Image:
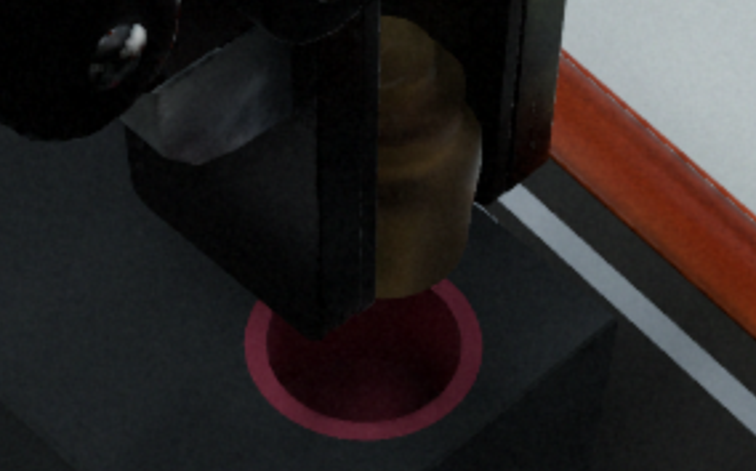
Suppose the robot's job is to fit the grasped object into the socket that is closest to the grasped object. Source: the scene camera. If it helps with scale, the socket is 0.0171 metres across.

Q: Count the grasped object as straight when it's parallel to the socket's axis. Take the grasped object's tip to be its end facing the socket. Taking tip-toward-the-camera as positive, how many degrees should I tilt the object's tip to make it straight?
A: 2 degrees
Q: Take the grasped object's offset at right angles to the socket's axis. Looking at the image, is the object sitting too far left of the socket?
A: No
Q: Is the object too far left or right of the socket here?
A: right
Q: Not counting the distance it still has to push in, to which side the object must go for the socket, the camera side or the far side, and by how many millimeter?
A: To the camera side, 3.1 mm.
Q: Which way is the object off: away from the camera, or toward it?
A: away
